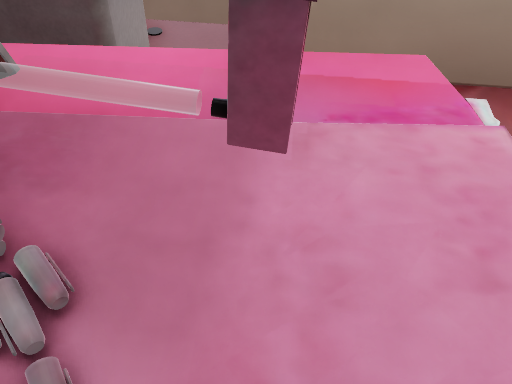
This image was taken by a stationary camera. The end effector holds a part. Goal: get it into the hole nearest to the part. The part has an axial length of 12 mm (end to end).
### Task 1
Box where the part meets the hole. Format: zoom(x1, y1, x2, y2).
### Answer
zoom(170, 50, 270, 150)
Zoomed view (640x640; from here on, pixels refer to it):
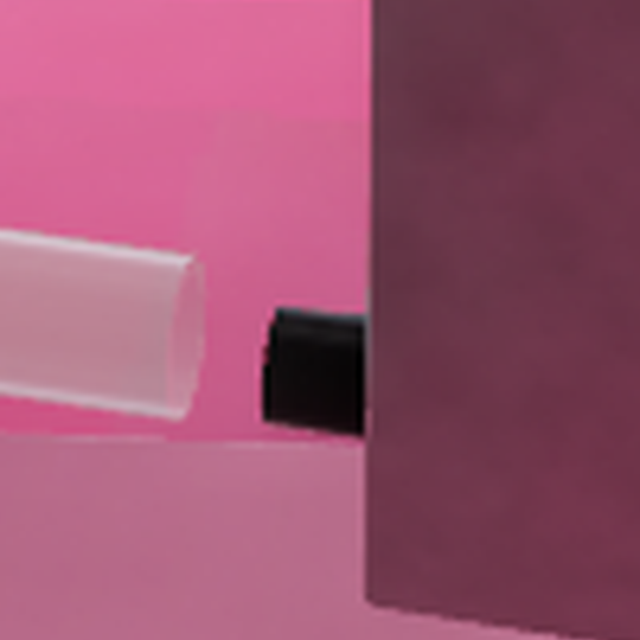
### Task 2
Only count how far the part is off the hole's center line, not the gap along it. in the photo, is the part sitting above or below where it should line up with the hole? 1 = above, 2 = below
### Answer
2
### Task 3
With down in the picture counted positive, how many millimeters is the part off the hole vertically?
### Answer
1 mm
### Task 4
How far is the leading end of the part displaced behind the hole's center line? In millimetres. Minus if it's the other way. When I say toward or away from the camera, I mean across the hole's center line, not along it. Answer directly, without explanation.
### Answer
1
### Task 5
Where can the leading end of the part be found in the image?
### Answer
(274, 366)
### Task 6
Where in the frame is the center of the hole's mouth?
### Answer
(186, 338)
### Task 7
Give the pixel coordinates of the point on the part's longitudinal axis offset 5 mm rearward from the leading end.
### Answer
(357, 376)
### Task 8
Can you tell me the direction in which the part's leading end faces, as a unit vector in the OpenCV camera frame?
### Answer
[-0.99, -0.14, 0.07]
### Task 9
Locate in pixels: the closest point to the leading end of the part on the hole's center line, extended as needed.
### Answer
(271, 350)
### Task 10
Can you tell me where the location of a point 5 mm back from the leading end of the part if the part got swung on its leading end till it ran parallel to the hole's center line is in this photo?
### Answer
(357, 378)
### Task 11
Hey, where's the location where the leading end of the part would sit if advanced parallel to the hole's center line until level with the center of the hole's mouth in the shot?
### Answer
(190, 354)
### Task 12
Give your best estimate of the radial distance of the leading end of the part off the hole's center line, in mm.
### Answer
2
